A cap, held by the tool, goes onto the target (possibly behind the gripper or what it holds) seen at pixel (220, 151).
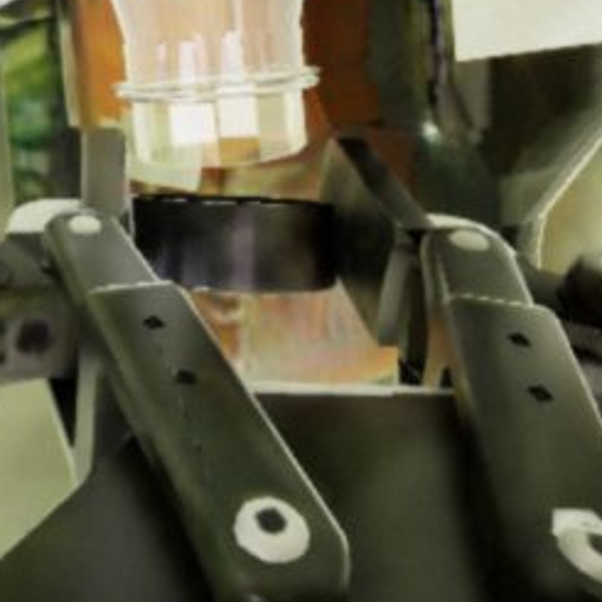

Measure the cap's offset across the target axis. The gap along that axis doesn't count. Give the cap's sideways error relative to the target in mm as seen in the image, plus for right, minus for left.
+0.7 mm
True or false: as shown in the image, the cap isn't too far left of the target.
True
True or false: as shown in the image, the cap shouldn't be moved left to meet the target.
False
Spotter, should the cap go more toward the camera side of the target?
No
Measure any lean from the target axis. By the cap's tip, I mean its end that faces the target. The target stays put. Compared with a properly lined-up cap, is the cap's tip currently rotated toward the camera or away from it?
The tip is rotated 10° away from the camera.
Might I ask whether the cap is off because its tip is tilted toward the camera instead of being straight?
No
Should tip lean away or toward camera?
toward
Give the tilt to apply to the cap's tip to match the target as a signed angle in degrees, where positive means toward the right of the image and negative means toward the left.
-5°
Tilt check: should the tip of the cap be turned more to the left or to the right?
left
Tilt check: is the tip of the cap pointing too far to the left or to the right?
right
